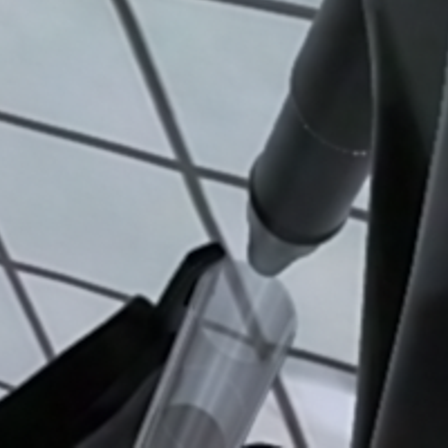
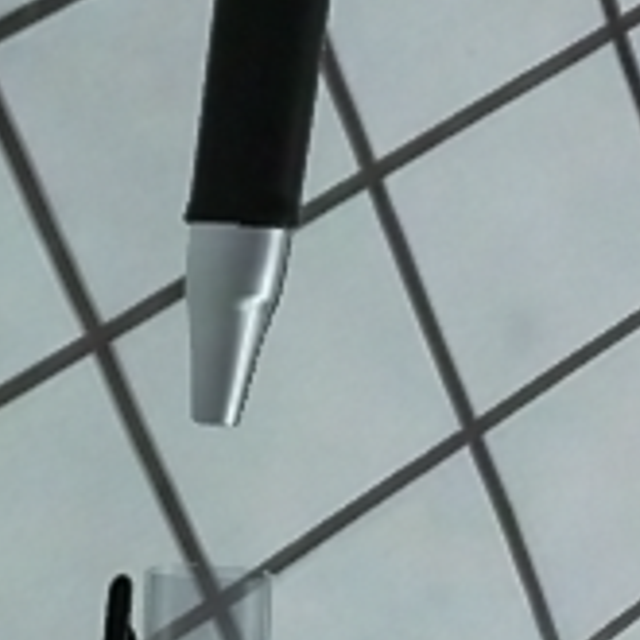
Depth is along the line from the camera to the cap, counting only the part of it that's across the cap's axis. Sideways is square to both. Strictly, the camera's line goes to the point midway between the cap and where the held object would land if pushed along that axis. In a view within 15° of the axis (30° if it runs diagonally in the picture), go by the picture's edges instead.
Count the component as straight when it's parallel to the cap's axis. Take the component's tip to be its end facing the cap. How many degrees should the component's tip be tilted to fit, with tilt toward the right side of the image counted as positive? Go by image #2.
5°

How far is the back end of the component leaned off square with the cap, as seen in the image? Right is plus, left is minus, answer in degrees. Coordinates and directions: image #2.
5°

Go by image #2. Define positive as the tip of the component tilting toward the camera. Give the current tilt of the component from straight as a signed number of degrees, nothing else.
-4
